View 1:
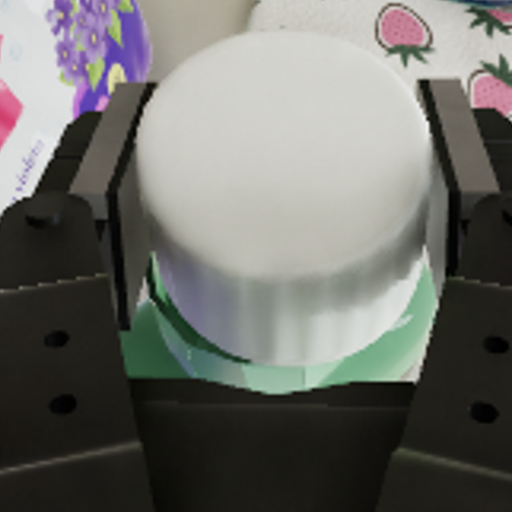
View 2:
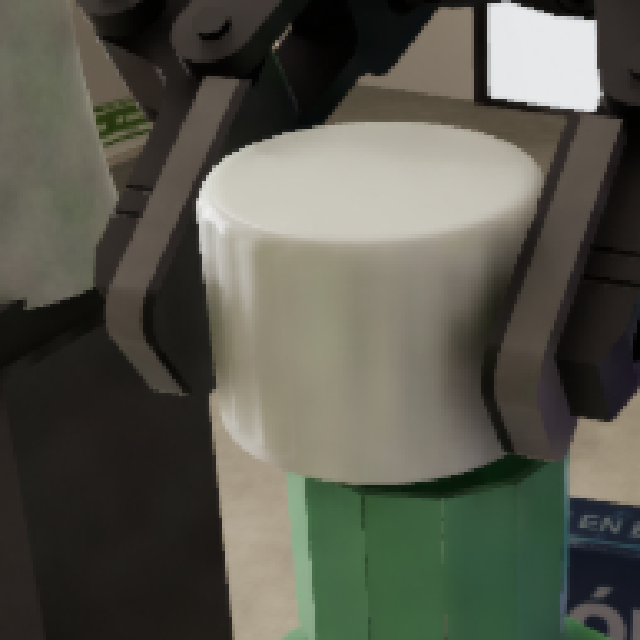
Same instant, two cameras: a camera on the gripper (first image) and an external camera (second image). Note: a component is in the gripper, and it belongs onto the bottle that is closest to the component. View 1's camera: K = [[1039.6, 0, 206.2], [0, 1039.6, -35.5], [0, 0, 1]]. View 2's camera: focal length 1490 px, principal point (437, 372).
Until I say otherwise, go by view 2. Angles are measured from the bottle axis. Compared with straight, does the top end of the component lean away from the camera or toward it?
toward

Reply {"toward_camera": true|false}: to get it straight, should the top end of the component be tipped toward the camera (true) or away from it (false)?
{"toward_camera": false}

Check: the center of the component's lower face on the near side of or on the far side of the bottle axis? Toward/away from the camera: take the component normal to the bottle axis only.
far side
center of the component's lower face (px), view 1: (288, 240)
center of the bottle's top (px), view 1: (251, 247)
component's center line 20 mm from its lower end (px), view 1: (285, 184)
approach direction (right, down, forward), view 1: [0.07, 0.58, 0.81]
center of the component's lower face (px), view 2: (384, 399)
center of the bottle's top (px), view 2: (428, 427)
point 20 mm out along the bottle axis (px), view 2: (424, 286)
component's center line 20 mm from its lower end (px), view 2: (376, 262)
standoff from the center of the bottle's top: 0.3 cm
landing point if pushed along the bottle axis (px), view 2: (385, 421)
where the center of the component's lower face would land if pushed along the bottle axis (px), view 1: (288, 247)

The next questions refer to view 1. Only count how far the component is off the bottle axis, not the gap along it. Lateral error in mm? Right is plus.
6 mm

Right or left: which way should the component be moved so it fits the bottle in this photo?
left
